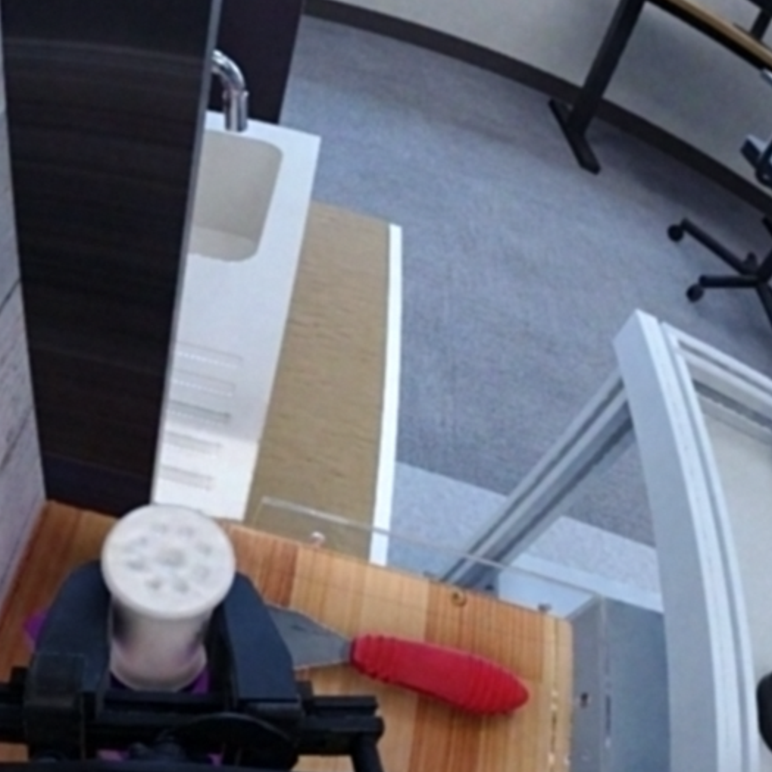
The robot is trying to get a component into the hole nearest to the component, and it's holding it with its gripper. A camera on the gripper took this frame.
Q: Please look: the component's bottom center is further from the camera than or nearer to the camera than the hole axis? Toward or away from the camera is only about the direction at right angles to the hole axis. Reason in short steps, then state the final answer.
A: Bottom at [155, 646], hole at [153, 655]
Gap along the axis ≈ 15.5 mm
Pushed straight in, it lands at [152, 662]
Its miss has a component of 7.0 px nearer to the camera
Scale that way ≈ 3.03 px/mm
Offset = 7.0 / 3.03 = 2.3 mm
Answer: Nearer
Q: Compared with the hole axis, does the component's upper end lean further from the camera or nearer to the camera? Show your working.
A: If it were straight, the component would be seen about 20° from end-on
It's seen about 24° from end-on
Its upper end leans 24 - 20 = 4° further from the camera, so its bottom points nearer to the camera
Answer: Further
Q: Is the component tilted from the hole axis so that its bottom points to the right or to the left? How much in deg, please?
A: Right, 2°
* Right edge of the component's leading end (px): [207, 656]
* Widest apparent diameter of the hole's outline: 105 px
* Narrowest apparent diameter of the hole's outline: 99 px
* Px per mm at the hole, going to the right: 3.2
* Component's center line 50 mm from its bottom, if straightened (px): [172, 571]
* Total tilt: 4°
